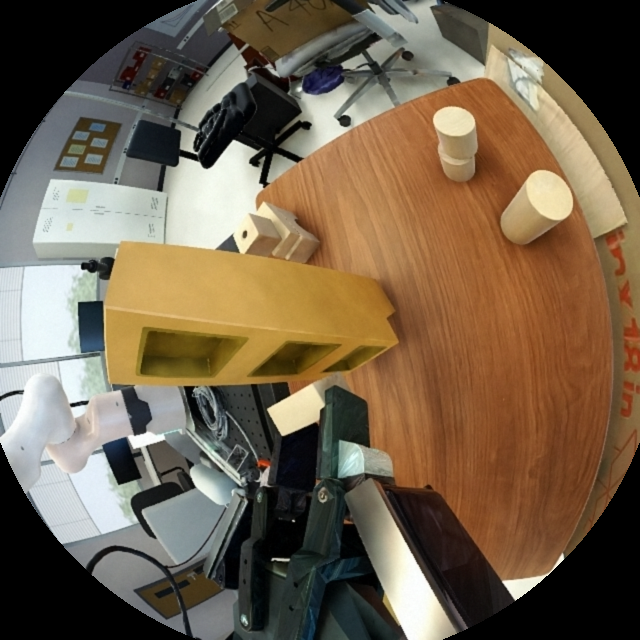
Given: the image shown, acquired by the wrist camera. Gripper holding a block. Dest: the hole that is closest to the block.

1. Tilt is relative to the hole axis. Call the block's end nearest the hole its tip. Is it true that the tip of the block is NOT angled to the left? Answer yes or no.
no
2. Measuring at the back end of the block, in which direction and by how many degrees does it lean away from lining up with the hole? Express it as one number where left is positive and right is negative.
-9°
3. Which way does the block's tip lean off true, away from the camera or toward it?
Toward
